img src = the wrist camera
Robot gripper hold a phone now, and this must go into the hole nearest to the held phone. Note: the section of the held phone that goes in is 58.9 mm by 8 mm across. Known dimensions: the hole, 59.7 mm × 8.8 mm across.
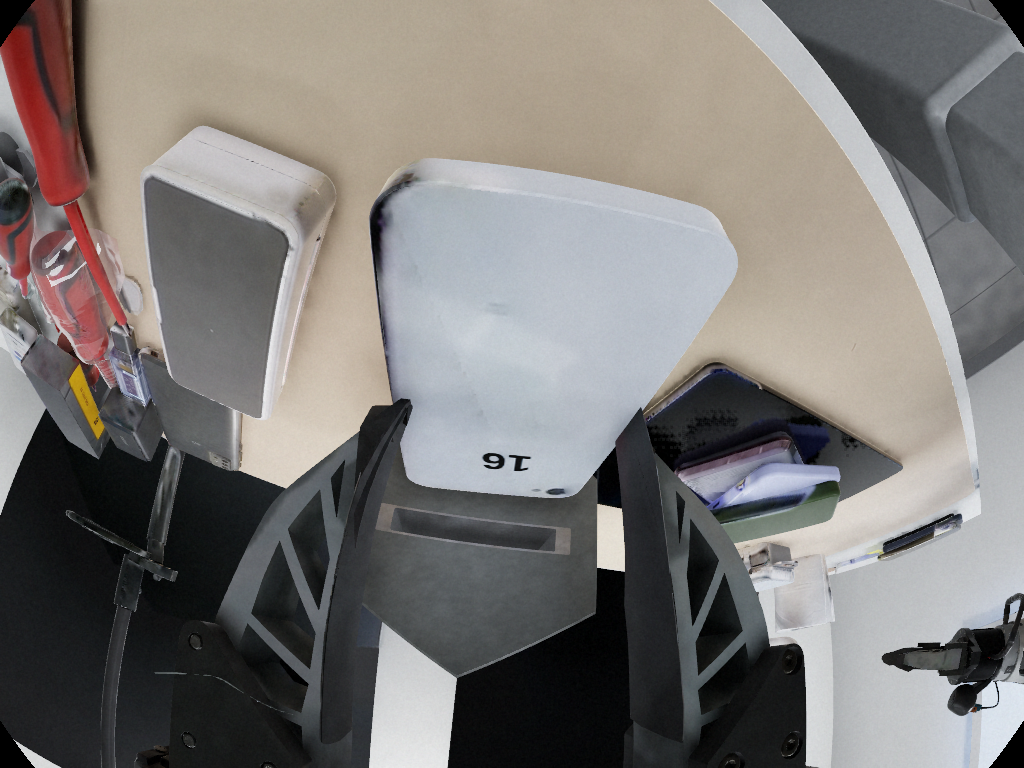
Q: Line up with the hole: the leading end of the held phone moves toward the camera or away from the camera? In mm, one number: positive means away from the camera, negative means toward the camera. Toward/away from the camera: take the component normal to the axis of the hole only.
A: -16
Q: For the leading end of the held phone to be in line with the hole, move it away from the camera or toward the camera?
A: Toward
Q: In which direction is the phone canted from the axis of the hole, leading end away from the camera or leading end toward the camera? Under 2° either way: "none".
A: none
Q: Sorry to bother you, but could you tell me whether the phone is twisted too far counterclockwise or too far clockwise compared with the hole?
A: Counterclockwise
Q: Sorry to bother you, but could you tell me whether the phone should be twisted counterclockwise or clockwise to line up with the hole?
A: Clockwise
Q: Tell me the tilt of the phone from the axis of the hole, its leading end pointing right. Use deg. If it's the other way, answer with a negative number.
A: -1
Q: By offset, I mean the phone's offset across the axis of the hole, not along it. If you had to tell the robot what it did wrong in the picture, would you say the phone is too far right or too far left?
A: I'd say it's too far right.
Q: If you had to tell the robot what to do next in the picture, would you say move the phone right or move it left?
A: I'd say move it left.
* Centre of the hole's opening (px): [473, 531]
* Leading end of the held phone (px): [491, 483]
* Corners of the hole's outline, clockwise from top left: [394, 507], [556, 528], [555, 551], [389, 529]
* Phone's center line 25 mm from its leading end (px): [500, 454]
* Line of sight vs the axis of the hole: 15°
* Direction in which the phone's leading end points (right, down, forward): [-0.14, 0.56, 0.81]
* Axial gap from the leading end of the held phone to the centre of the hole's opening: 9 mm
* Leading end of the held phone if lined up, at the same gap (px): [475, 524]
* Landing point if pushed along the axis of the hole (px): [489, 492]
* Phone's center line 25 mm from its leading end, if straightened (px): [499, 453]
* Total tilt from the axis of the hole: 1°
